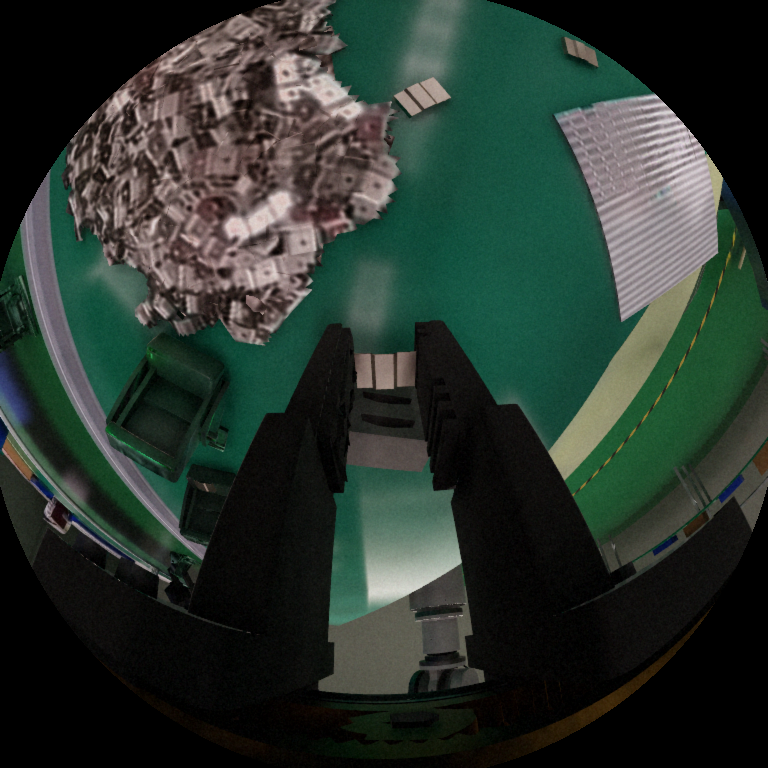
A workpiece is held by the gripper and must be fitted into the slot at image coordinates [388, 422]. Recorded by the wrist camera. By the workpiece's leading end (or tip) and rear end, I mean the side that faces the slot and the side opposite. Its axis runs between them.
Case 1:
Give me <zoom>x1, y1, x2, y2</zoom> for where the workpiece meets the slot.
<zoom>300, 340, 450, 490</zoom>
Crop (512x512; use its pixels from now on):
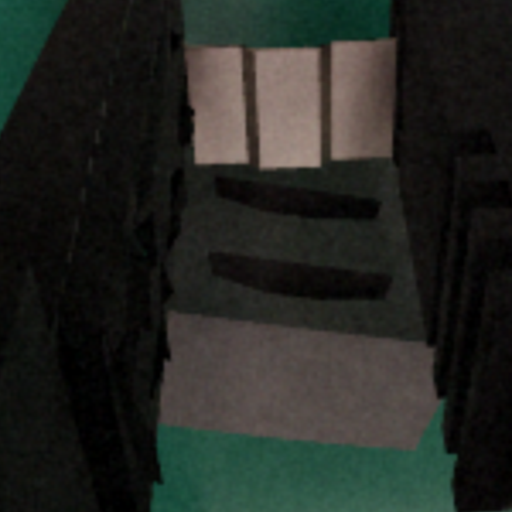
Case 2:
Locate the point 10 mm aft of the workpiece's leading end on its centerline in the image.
[296, 42]
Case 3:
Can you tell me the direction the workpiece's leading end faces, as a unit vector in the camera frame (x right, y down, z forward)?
[0.03, 0.83, 0.55]
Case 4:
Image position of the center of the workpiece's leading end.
[299, 156]
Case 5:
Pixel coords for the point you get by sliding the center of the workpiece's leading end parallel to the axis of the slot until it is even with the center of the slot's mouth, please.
[254, 321]
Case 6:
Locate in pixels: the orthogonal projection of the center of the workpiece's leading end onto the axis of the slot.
[351, 120]
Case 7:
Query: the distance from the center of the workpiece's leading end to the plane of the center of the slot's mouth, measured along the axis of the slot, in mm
19.5
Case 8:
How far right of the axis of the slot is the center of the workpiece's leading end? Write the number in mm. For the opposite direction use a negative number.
-3.3
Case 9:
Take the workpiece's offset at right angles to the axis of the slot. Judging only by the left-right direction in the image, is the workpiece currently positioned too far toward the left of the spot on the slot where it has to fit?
Yes
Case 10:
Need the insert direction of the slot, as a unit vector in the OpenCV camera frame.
[-0.20, 0.78, 0.59]
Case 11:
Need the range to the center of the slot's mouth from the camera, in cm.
9.1 cm
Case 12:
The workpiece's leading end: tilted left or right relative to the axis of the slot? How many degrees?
14° right
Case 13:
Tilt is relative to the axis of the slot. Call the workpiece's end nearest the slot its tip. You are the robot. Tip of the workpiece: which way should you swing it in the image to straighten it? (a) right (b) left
b
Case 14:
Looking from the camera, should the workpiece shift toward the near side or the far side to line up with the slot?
Far side
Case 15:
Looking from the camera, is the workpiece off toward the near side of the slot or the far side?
Near side
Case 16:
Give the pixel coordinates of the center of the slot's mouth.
[302, 280]
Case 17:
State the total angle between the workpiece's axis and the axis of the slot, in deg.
14
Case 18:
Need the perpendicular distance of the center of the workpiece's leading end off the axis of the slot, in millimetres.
7.8
